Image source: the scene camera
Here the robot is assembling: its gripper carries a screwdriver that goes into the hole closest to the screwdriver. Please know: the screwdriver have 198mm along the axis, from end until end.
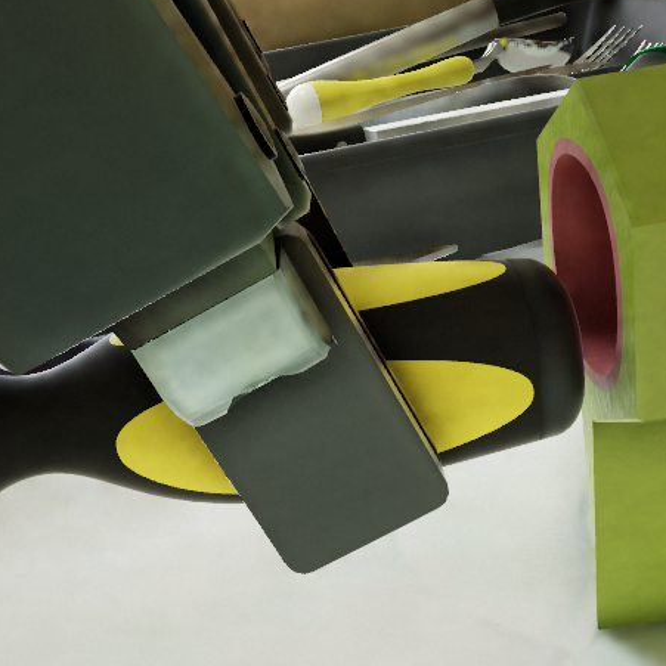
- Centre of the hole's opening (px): (581, 264)
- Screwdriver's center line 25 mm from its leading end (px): (385, 370)
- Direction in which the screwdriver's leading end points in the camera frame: [0.99, -0.16, -0.05]
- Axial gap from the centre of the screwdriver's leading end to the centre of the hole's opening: 2.3 mm
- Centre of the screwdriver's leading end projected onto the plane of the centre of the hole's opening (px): (591, 337)
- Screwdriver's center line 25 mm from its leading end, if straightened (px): (385, 370)
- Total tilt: 1 degree
